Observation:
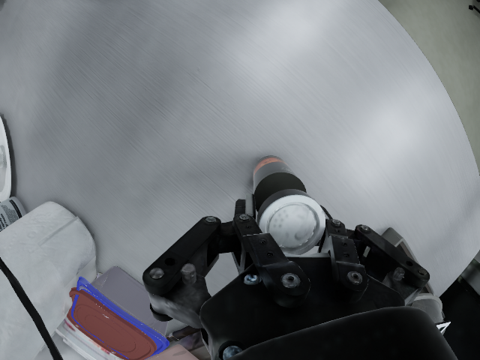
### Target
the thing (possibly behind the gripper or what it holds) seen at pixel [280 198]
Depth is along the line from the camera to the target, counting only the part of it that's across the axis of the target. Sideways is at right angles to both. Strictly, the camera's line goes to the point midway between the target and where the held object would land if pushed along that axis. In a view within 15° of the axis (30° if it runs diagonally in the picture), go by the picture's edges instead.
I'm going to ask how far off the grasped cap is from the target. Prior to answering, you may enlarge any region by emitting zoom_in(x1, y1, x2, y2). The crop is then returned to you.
zoom_in(210, 120, 350, 260)
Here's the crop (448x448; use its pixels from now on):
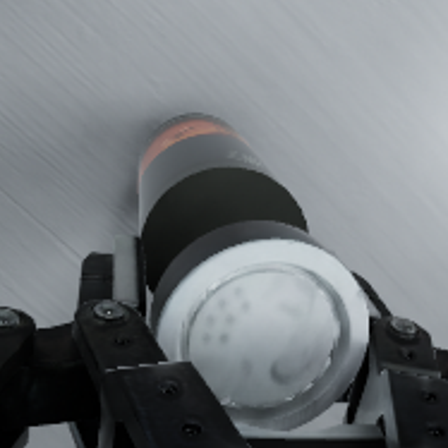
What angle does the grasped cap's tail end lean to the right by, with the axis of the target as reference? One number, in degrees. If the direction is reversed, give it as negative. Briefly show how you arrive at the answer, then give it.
Leading end at [251, 318]
10 mm back along its center line: [261, 340]
If it were straight, that would be at [259, 341]
The difference has a component of 3.0 px to the right
At about 5.43 px/mm, that's 3.0 / 5.43 = 0.6 mm
Its tail end leans asin(0.6 / 10) = 3° that way, so its leading end points to the left
Answer: 3
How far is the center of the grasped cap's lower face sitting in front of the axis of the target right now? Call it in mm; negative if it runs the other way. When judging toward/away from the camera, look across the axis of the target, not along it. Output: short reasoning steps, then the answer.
Leading end at [251, 318], target at [225, 251]
Gap along the axis ≈ 27.2 mm
Pushed straight on, it lands at [234, 267]
Its miss has a component of 17.8 px away from the viewer
Scale that way ≈ 3.96 px/mm
Offset = 17.8 / 3.96 = 4.5 mm
Answer: -4.5
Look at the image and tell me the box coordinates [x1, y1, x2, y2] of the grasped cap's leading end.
[150, 220, 347, 405]
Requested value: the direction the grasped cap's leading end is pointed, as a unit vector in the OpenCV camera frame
[0.01, -0.24, 0.97]
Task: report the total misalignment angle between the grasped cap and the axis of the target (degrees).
3°
